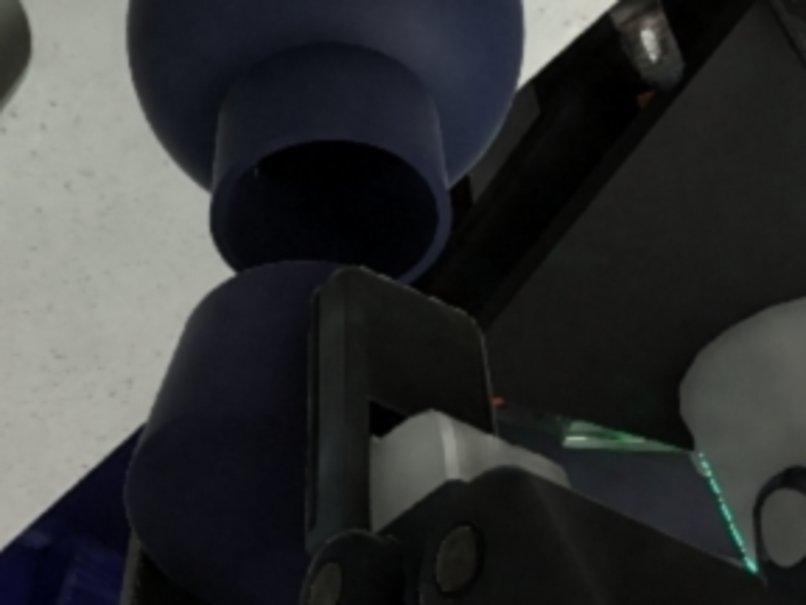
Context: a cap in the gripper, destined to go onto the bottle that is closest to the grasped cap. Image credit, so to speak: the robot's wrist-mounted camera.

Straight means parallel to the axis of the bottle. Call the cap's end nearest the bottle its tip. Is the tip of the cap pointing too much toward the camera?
No
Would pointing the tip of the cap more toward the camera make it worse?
No
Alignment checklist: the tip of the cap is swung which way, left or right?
right
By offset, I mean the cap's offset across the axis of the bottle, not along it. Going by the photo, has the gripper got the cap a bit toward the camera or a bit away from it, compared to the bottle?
A bit away from the camera, 10.4 mm.
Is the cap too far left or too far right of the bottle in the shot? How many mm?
Left, 1.2 mm
